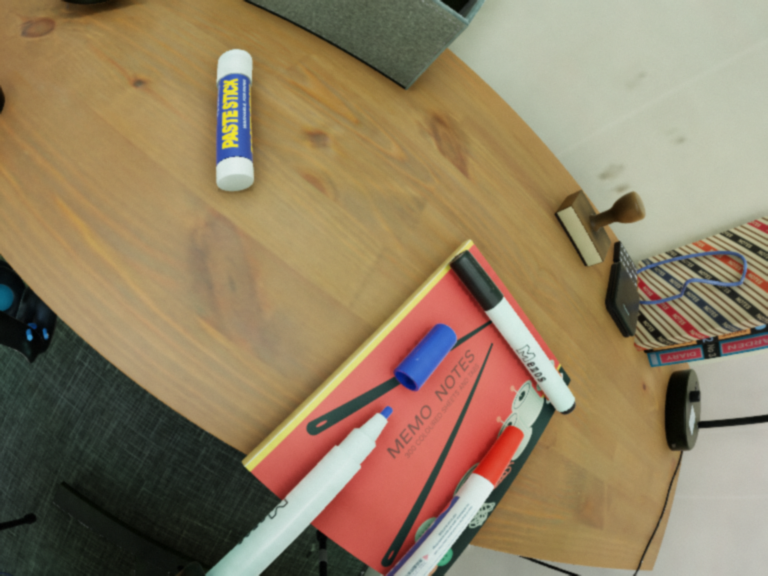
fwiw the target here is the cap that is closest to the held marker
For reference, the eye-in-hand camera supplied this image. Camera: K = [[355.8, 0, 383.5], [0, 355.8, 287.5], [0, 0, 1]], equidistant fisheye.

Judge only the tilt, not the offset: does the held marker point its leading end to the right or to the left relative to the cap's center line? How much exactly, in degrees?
1° left
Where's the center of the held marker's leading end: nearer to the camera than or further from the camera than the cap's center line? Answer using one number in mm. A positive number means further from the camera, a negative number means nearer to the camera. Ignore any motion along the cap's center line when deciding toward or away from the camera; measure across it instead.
-1.8
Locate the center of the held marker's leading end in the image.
(390, 407)
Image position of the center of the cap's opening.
(405, 380)
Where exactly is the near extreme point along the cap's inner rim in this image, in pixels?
(408, 376)
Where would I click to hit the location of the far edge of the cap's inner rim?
(402, 384)
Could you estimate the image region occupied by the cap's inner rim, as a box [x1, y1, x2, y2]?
[395, 371, 416, 389]
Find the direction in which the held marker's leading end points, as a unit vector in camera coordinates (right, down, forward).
[0.62, -0.59, 0.51]
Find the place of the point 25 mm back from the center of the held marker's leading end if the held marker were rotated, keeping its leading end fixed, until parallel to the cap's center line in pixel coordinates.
(353, 448)
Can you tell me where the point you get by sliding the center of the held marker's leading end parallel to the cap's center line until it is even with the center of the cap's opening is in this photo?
(411, 383)
